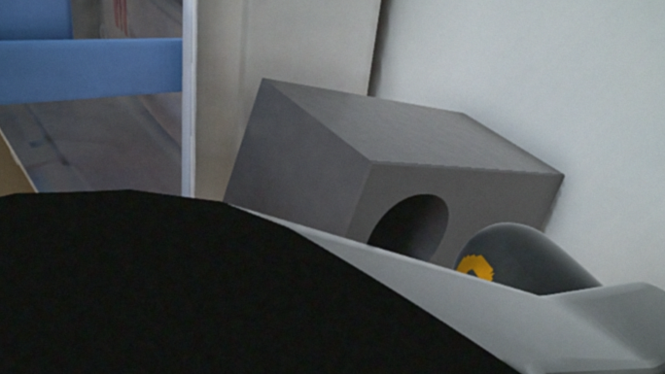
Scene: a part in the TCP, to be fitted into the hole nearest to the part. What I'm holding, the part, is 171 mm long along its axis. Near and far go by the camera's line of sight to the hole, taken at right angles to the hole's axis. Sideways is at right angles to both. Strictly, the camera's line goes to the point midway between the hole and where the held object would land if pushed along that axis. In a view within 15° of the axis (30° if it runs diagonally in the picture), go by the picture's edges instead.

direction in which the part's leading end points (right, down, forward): [-0.52, -0.54, 0.67]
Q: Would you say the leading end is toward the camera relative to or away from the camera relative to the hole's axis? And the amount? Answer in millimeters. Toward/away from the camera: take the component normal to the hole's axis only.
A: toward, 12.9 mm
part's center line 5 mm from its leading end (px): (504, 273)
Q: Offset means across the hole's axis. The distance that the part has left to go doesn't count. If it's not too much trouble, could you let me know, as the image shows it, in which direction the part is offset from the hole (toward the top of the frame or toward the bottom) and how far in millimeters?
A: Toward the top of the frame, 6.3 mm
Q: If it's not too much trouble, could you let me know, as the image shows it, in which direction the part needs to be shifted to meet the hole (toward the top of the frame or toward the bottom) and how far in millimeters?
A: Toward the bottom of the frame, 6.3 mm
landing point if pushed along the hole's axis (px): (395, 181)
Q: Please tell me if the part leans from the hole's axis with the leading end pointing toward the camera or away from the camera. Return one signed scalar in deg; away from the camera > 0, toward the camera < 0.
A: 6
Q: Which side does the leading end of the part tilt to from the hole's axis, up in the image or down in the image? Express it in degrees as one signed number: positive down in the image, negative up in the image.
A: -10
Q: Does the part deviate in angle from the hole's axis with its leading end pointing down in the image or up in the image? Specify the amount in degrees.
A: up, 10°
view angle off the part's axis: 54°
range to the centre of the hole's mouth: 11.5 cm
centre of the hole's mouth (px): (407, 239)
